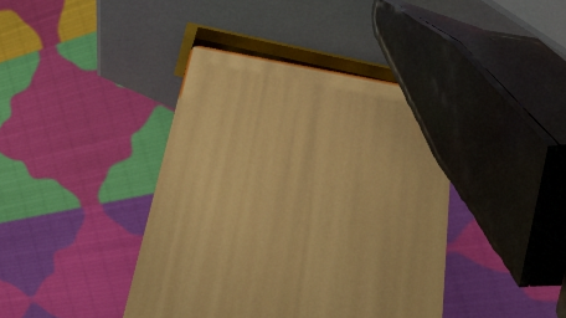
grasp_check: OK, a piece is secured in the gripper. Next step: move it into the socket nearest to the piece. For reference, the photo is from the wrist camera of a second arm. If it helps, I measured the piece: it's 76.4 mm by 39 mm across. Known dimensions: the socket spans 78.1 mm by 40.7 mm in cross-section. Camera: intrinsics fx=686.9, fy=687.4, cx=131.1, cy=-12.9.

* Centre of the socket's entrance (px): [308, 79]
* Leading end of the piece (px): [311, 91]
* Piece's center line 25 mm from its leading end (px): [299, 167]
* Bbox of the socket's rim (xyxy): [183, 26, 460, 125]
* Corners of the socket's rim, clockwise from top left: [197, 26], [460, 84], [405, 125], [183, 75]
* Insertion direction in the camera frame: [0.22, -0.86, 0.47]
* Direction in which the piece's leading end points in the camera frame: [0.26, -0.85, 0.45]
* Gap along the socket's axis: 4 mm
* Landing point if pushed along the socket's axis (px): [312, 81]
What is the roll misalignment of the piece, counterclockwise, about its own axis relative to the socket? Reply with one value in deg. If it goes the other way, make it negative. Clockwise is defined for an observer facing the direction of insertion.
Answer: 10
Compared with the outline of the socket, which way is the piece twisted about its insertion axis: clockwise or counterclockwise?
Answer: It's twisted counterclockwise.
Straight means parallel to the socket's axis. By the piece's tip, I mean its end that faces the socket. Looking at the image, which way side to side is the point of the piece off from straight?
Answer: Right
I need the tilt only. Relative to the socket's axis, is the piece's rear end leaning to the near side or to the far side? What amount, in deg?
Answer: 0 degrees
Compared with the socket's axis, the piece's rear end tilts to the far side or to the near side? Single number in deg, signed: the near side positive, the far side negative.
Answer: 0
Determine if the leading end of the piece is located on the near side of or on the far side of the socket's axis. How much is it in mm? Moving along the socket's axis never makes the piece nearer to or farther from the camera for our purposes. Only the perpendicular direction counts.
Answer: 1 mm to the far side
